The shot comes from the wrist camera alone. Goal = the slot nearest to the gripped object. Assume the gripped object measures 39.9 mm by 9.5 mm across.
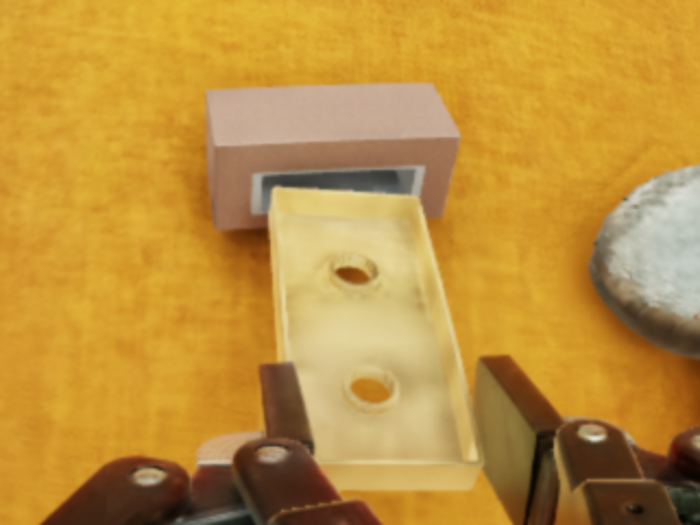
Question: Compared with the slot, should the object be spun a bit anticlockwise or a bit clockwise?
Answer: anticlockwise
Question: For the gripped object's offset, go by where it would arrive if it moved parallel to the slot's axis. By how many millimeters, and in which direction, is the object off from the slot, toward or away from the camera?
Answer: 1.7 mm toward the camera
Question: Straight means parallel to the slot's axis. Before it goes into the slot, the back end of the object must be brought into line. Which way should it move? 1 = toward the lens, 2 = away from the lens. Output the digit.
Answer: 2
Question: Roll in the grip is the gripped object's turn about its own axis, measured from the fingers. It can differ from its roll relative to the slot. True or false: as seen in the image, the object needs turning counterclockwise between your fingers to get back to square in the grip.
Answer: True
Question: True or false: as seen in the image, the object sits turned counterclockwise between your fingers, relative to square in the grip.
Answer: False
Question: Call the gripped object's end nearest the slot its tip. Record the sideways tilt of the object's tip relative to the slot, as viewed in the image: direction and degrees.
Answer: Right, 5.4°
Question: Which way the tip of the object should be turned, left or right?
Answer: It should be turned to the left.
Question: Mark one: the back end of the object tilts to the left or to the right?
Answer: left
